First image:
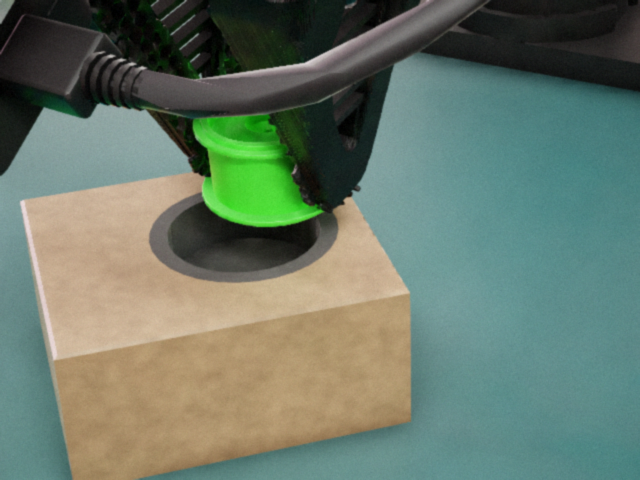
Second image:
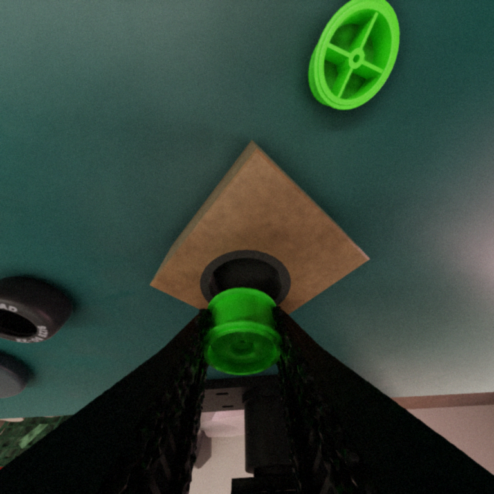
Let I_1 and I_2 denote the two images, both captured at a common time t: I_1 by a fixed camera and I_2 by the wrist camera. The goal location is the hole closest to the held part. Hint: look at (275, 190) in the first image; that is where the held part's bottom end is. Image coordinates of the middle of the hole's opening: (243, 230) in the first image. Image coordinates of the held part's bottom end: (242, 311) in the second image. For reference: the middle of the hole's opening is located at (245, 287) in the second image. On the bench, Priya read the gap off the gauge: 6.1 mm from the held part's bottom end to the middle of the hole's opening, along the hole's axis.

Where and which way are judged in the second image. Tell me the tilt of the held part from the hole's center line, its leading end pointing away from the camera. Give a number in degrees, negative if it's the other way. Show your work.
Leading end at (242, 311)
20 mm back along its center line: (242, 350)
If it were straight, that would be at (242, 351)
The difference has a component of 1.8 px closer to the camera
At about 1.31 px/mm, that's 1.8 / 1.31 = 1.4 mm
Its back end leans asin(1.4 / 20) = 4° that way, so its leading end points farther from the camera
Answer: 4
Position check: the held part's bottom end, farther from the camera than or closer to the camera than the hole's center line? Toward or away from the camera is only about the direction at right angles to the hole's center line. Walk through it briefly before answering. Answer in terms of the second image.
The second image: leading end at (242, 311), hole at (245, 287)
The first image: leading end at (275, 190), hole at (243, 230)
Let g be the gap along the axis, d the offset away from the second image's camera, and s the offset to the right in the second image
s ≈ -1.9 mm
In the second image it looks 11.9 mm out along the axis: 0.71 g + 0.71 d + 0.01 s = 11.9
In the first image it looks 8.1 mm across the axis (right is positive): 0.62 d - 0.78 s = 8.1
Solving: g = 6.1 mm, d = 10.7 mm
Answer: farther
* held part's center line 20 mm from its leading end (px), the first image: (267, 117)
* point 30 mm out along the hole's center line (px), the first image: (235, 116)
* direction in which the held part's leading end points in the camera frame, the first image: [0.08, 0.82, 0.57]
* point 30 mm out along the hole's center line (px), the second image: (247, 346)
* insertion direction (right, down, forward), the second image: [-0.02, -0.55, 0.84]
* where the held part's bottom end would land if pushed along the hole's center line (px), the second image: (242, 301)
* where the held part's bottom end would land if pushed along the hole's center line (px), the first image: (276, 212)
